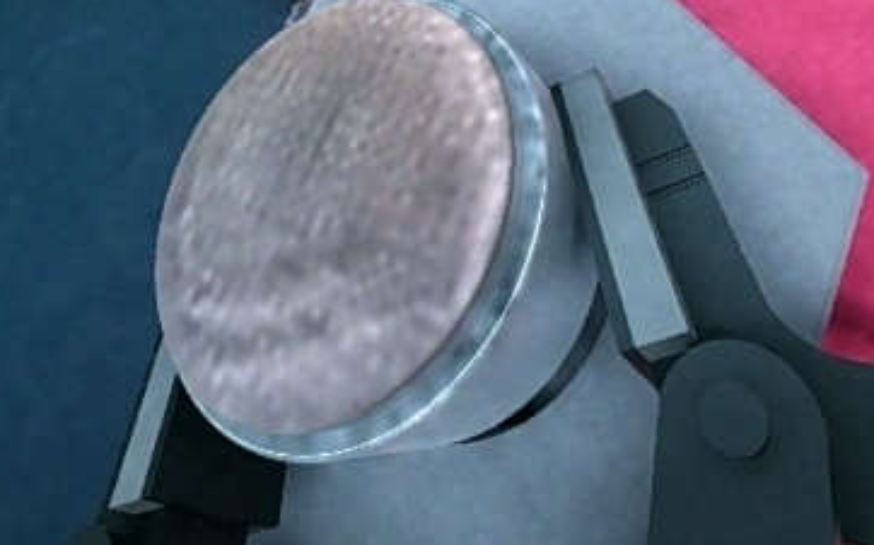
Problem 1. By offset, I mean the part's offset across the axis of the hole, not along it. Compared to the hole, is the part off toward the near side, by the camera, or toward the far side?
Toward the near side, 2.7 mm.
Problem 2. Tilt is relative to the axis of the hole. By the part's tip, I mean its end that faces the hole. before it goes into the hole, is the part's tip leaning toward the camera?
yes
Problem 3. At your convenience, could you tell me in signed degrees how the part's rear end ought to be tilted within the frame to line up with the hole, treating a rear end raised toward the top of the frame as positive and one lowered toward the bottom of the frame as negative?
-4°
